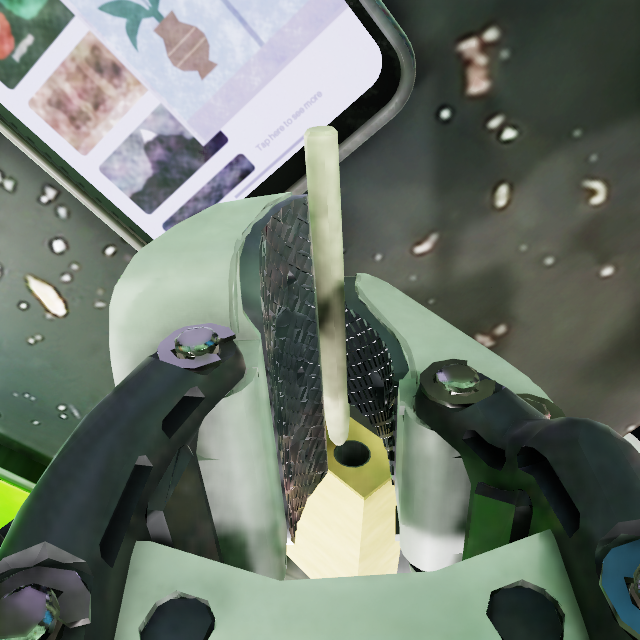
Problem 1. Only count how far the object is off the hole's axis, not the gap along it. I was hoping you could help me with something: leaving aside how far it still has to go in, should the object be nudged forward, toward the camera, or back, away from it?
forward
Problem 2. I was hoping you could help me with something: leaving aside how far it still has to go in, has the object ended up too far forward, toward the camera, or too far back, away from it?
back
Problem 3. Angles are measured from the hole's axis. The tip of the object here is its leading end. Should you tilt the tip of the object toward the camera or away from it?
away
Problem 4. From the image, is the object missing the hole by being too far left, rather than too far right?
Yes
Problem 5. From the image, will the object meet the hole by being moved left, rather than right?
No
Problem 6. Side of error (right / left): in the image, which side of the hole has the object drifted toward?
Left
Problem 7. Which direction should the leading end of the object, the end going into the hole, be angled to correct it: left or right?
left
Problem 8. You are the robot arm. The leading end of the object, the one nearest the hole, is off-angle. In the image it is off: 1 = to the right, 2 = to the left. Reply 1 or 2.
1
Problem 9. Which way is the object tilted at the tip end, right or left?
Right
